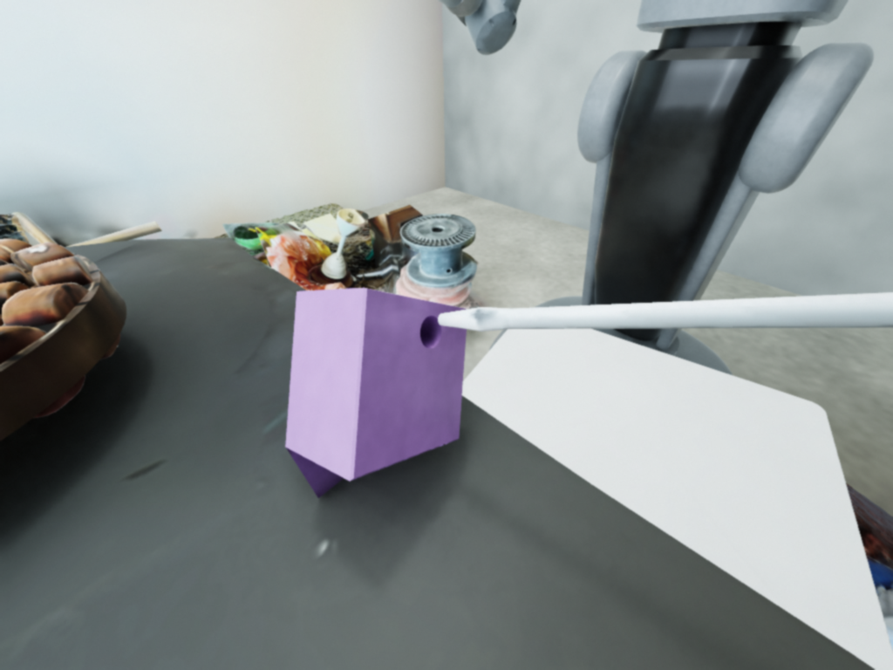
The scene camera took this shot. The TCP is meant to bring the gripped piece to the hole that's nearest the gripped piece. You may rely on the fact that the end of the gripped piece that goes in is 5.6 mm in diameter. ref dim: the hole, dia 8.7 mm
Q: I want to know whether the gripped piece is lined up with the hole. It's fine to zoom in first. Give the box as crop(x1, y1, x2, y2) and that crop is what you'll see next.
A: crop(390, 230, 560, 400)
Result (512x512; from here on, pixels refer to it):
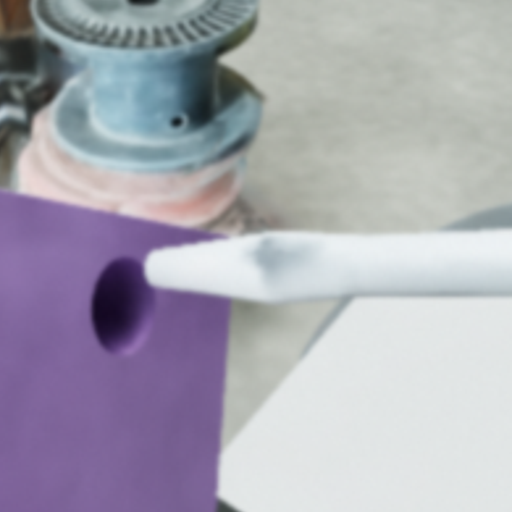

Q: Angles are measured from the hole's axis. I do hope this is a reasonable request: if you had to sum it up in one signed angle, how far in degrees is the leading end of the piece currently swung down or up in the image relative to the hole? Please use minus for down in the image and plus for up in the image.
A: -3°

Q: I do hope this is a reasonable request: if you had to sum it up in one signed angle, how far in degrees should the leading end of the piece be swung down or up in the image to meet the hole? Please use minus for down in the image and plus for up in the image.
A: +3°

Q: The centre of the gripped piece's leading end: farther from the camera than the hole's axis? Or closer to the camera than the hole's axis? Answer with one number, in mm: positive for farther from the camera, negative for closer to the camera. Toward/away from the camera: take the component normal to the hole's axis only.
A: -1.2

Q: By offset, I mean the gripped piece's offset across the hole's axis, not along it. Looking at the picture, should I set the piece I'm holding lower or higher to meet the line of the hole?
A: lower

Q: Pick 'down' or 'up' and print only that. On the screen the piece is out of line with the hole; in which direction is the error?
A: up

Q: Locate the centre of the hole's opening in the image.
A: (124, 306)

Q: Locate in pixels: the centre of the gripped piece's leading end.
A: (155, 268)

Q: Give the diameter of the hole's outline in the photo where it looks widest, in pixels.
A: 100

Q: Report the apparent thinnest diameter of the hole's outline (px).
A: 64

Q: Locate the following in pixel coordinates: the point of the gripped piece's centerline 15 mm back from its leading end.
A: (319, 263)

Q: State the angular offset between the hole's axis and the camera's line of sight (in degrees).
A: 50

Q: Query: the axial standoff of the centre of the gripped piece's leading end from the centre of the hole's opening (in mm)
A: 4.1

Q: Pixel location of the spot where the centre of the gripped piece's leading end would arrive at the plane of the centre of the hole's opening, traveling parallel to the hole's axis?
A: (117, 267)

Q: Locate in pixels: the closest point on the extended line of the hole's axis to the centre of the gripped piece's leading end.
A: (162, 309)
